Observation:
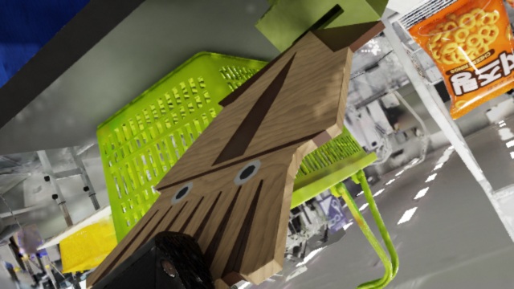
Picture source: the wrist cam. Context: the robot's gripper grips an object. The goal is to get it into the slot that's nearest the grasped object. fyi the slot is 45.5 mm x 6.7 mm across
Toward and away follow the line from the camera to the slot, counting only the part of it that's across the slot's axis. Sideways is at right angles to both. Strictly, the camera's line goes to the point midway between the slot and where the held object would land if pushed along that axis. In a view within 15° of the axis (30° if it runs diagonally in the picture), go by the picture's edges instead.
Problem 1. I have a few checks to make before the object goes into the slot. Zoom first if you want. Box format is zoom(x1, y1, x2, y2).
zoom(170, 0, 420, 250)
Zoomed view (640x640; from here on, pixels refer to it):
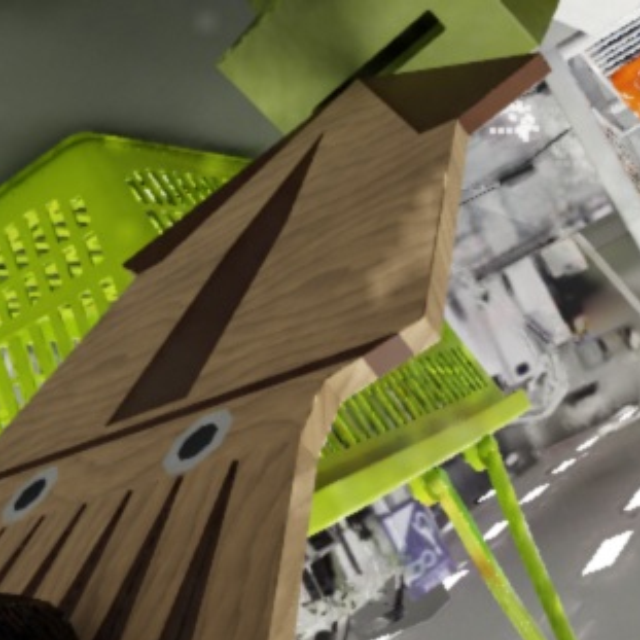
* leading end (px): [362, 86]
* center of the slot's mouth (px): [374, 72]
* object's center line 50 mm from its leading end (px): [295, 194]
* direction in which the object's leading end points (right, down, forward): [0.39, -0.66, 0.64]
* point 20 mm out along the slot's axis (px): [350, 110]
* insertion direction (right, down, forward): [0.39, -0.64, 0.66]
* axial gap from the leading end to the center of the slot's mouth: 2.2 mm
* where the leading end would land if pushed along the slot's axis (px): [365, 82]

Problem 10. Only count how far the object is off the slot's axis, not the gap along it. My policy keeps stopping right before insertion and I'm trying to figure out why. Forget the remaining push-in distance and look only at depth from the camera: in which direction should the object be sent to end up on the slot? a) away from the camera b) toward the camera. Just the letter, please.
b

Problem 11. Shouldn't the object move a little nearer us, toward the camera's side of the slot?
Yes

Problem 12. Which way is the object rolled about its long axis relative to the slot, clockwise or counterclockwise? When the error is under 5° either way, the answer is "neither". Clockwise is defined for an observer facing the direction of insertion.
clockwise

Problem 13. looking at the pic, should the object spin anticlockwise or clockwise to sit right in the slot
anticlockwise

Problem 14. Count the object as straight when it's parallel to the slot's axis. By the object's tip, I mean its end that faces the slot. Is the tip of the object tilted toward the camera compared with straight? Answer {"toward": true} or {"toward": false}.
{"toward": true}

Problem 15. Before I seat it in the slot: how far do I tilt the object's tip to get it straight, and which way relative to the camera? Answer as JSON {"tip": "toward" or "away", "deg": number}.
{"tip": "away", "deg": 1.6}
